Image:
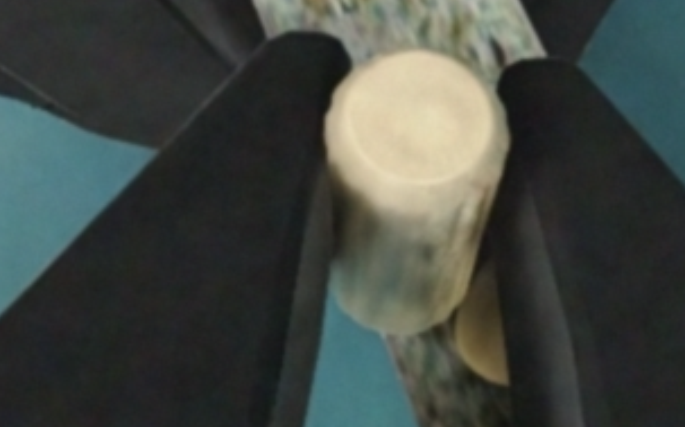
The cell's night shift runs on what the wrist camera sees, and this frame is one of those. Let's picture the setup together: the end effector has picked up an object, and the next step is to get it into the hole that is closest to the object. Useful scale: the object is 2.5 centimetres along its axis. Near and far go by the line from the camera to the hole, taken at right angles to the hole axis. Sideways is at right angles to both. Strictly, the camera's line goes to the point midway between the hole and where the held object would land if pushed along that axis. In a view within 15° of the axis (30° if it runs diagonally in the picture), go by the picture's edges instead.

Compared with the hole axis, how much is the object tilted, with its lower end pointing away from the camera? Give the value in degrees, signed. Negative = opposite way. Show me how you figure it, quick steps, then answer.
Lower end at (395, 274)
20 mm back along its center line: (414, 151)
If it were straight, that would be at (306, 110)
The difference has a component of 75.3 px closer to the camera
At about 19.43 px/mm, that's 75.3 / 19.43 = 3.9 mm
Its back end leans asin(3.9 / 20) = 11° that way, so its lower end points farther from the camera
So: 11

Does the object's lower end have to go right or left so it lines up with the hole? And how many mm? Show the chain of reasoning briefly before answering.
Lower end at (395, 274), hole at (523, 312)
Gap along the axis ≈ 3.8 mm
Pushed straight in, it lands at (408, 299)
Its miss has a component of 98.1 px left
Scale that way ≈ 17.64 px/mm
Offset = 98.1 / 17.64 = 5.6 mm
So: right, 5.6 mm

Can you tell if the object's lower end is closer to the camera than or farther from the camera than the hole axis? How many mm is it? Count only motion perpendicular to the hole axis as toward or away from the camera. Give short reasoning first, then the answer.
Lower end at (395, 274), hole at (523, 312)
Gap along the axis ≈ 3.8 mm
Pushed straight in, it lands at (408, 299)
Its miss has a component of 62.0 px farther from the camera
Scale that way ≈ 16.6 px/mm
Offset = 62.0 / 16.6 = 3.7 mm
So: farther, 3.7 mm
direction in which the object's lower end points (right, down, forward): [-0.05, 0.44, 0.89]
